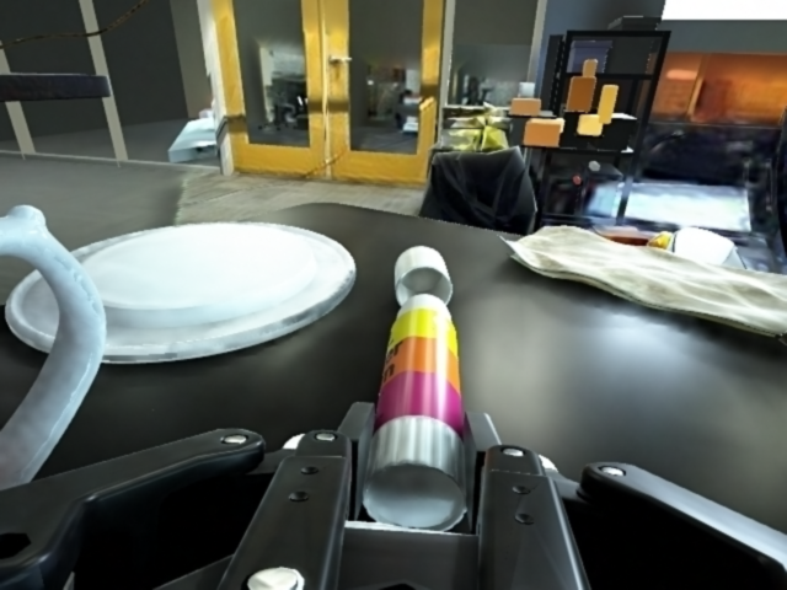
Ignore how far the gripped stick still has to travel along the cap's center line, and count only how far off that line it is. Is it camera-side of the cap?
No.
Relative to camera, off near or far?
Far
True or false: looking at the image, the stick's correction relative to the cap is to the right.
True
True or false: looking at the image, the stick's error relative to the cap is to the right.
False
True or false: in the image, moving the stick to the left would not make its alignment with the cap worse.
False
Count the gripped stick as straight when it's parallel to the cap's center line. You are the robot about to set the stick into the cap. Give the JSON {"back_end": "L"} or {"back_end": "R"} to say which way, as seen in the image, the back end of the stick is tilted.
{"back_end": "L"}
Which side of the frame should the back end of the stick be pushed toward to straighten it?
Right
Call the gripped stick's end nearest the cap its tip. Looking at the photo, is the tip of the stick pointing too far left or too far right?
It's pointing too far right.
